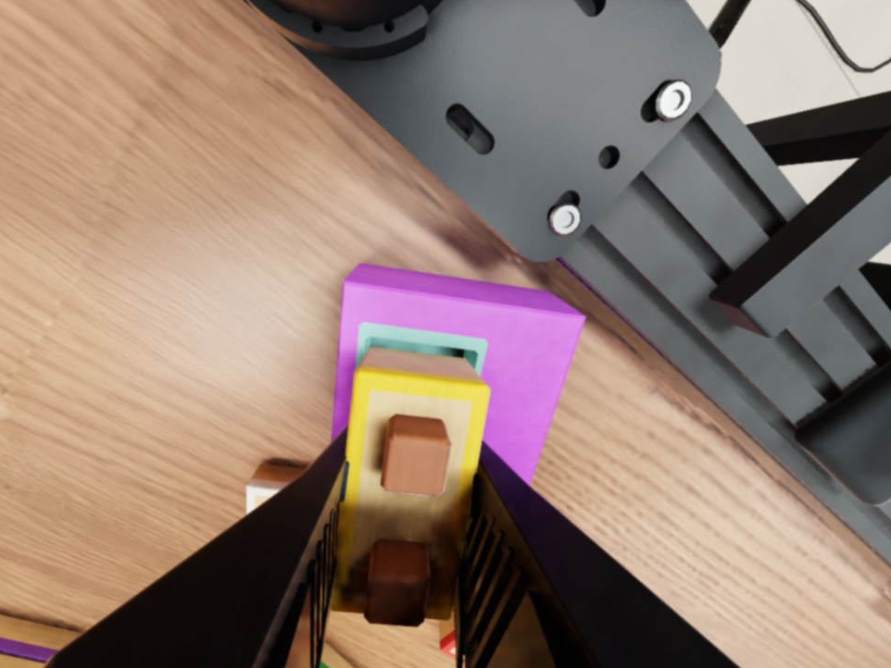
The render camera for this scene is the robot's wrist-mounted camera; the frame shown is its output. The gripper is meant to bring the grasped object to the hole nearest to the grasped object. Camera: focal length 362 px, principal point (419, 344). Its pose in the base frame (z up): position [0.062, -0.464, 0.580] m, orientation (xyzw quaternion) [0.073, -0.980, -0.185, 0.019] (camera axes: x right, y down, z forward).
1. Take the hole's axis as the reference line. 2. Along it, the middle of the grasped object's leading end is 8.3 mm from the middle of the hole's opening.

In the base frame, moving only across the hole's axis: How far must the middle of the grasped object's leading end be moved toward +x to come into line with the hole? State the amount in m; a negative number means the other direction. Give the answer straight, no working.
-0.001
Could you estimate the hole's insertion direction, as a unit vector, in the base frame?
[0.00, 0.00, -1.00]
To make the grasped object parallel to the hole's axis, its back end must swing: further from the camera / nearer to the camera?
Further
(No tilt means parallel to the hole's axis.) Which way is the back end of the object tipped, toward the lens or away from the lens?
Toward the lens
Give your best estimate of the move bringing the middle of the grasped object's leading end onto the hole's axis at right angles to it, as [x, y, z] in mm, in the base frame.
[-0.6, 0.6, 0.0]
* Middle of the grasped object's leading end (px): (405, 446)
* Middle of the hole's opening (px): (407, 433)
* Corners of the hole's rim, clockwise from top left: (365, 335), (478, 351), (441, 512), (348, 502)
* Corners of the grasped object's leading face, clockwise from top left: (368, 345), (468, 358), (439, 537), (347, 529)
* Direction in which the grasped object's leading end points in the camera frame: [-0.04, -0.17, 0.98]
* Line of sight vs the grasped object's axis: 25.5°
